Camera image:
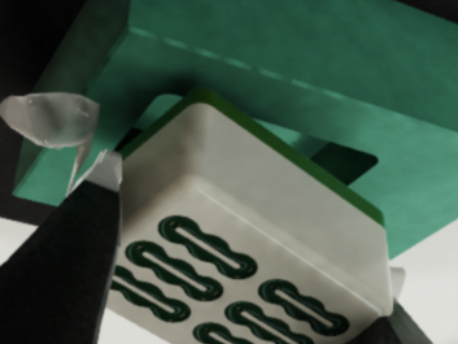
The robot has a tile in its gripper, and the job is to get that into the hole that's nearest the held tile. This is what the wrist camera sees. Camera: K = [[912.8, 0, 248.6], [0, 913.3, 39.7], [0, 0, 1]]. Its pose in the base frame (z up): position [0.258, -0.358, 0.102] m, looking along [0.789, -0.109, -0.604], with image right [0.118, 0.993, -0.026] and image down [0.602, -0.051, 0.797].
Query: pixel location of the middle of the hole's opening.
[235, 167]
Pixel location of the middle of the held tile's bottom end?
[235, 198]
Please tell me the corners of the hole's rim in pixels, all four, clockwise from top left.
[161, 90], [384, 158], [293, 227], [92, 175]
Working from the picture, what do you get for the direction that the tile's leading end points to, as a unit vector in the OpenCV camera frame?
[0.04, -0.60, 0.80]
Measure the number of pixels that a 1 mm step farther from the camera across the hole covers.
2.6
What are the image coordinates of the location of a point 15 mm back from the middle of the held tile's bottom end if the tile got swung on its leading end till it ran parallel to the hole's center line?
[231, 279]
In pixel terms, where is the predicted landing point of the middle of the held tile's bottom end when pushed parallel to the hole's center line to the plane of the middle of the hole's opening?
[237, 147]
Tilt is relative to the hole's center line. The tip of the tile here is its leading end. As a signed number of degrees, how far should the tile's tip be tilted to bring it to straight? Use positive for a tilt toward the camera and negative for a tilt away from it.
+16°
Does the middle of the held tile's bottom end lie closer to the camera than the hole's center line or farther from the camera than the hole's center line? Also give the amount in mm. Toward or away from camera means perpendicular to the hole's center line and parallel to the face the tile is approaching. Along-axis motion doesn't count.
7.4 mm closer
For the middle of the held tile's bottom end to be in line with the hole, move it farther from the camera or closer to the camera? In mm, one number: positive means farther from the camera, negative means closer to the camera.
7.4
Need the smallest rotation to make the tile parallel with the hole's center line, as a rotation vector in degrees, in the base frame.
[1, 16, 0]
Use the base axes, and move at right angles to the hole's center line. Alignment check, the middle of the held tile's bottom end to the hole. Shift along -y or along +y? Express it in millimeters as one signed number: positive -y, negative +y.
1.3
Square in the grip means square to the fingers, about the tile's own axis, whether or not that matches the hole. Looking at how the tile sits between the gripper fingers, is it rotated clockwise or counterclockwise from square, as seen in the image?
Clockwise
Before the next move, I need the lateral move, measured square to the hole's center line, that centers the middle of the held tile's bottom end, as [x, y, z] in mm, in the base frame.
[7.3, -1.3, 0.0]
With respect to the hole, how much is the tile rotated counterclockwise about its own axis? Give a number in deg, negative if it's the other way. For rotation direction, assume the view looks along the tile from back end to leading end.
-14
